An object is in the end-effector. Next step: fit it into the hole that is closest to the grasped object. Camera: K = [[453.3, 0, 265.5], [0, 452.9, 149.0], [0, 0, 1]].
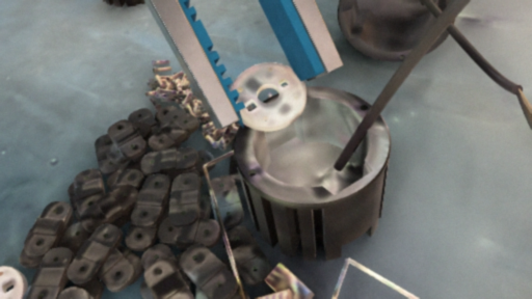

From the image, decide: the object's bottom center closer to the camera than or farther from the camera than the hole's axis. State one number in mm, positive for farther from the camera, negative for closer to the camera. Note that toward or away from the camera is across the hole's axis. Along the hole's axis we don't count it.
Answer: +16
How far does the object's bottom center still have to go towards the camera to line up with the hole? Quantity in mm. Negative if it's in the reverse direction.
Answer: +16
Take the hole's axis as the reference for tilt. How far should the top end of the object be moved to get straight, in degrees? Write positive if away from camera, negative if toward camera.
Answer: +15°
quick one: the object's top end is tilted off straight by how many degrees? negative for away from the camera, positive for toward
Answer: +15°
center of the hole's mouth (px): (310, 138)
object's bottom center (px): (268, 97)
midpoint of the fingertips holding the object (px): (275, 95)
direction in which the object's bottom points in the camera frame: [0.08, 0.42, 0.91]
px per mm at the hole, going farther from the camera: 2.3
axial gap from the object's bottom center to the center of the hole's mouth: 5 mm
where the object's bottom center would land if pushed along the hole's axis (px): (270, 108)
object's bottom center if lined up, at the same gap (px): (309, 128)
